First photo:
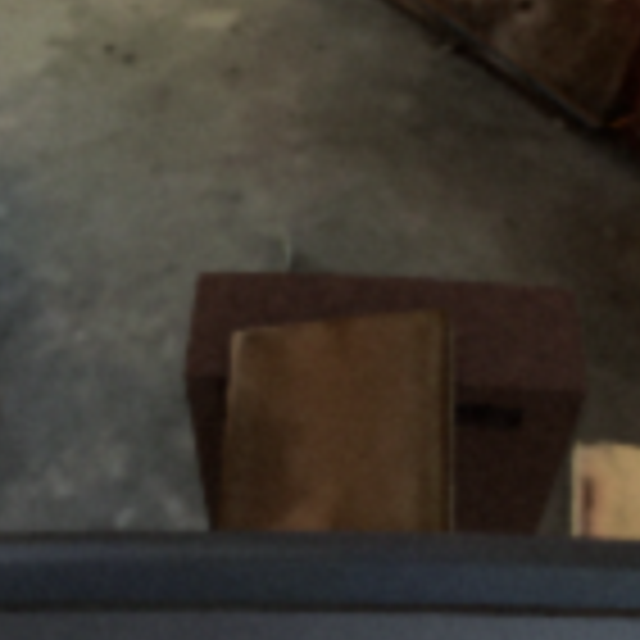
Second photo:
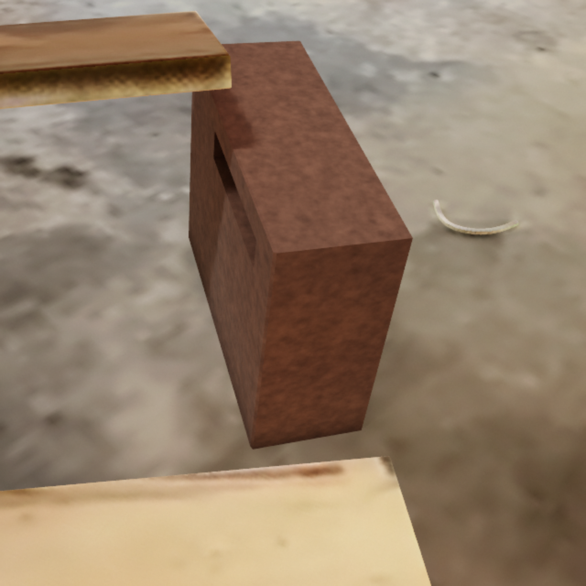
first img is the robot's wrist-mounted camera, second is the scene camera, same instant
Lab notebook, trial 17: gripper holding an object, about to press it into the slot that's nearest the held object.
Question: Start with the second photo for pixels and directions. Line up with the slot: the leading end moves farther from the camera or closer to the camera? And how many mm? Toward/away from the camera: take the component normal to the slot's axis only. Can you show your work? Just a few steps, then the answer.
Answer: The second photo: leading end at [215, 46], slot at [233, 195]
The first photo: leading end at [341, 328], slot at [425, 413]
Let g be the gap along the axis, d the offset away from the second photo's camera, and s the offset downward in the second photo
s ≈ -36.7 mm
In the second photo it looks 0.8 mm out along the axis: 0.98 g + 0.21 d + 0.02 s = 0.8
In the first photo it looks -16.8 mm across the axis (right is positive): -0.88 d + 0.47 s = -16.8
Solving: g = 1.7 mm, d = -0.5 mm
Answer: farther, 0.5 mm

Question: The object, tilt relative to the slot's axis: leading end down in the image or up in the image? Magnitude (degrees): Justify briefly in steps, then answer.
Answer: Leading end at [215, 46]
30 mm back along its center line: [90, 56]
If it were straight, that would be at [90, 51]
The difference has a component of 4.6 px down in the image
At about 4.41 px/mm, that's 4.6 / 4.41 = 1.0 mm
Its back end leans asin(1.0 / 30) = 2° that way, so its leading end points up in the image
Answer: up, 2°

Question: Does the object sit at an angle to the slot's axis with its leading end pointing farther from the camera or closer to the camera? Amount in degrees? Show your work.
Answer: If it were straight, the object would be seen about 78° from end-on
It's seen about 79° from end-on
Its back end leans 79 - 78 = 1° farther from the camera, so its leading end points closer to the camera
Answer: closer, 1°

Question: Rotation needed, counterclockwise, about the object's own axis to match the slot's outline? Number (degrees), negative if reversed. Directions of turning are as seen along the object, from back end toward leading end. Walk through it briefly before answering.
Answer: Across its leading end, its midline runs from [214, 30] to [215, 62]
Matched to the slot, that would run from [215, 31] to [215, 60]
So it's rolled about 14° counterclockwise
Answer: -14
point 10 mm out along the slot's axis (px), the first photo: [425, 448]
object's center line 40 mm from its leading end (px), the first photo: [335, 492]
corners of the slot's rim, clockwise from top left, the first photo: [326, 398], [525, 408], [519, 430], [326, 421]
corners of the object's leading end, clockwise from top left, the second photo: [196, 10], [234, 53], [236, 88], [198, 40]
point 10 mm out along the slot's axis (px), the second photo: [194, 199]
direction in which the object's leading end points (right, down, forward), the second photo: [0.96, -0.15, 0.24]
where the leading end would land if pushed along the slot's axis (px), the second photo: [221, 46]
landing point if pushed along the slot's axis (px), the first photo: [342, 322]
